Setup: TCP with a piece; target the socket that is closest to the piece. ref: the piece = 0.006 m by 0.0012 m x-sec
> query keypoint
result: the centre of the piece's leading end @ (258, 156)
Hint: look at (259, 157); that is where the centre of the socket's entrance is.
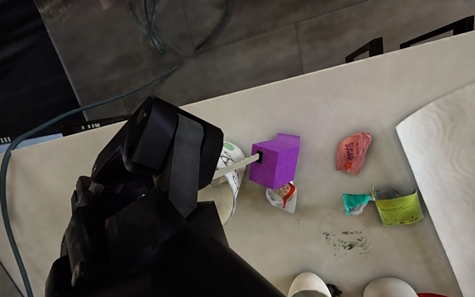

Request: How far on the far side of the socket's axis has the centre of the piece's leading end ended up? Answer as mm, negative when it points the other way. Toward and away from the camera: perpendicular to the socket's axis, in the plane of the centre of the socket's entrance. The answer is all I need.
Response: -4

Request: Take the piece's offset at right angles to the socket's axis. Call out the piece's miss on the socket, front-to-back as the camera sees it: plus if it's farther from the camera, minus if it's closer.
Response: -4 mm

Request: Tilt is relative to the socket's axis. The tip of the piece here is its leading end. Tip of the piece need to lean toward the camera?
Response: Yes

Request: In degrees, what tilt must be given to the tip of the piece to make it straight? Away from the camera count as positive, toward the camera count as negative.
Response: -2°

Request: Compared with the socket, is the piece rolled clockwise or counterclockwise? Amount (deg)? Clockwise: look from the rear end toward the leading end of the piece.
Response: Can't tell exactly from this view: probably between 27 degrees clockwise and 23 degrees counterclockwise. A closer look or another angle would help.

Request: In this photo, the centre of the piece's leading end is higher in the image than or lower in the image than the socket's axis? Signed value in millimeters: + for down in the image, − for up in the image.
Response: -1

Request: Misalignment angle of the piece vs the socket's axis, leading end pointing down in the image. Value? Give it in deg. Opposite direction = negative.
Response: -5

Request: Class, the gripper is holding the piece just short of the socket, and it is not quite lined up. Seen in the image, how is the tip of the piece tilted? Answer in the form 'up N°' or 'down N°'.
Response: up 5°
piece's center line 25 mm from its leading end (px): (242, 163)
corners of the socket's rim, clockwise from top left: (257, 150), (262, 152), (261, 163), (255, 161)
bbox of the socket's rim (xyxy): [255, 150, 262, 163]
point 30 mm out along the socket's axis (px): (238, 163)
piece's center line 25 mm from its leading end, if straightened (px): (241, 161)
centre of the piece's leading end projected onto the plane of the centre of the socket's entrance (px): (262, 155)
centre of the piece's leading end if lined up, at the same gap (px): (255, 158)
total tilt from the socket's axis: 5 degrees
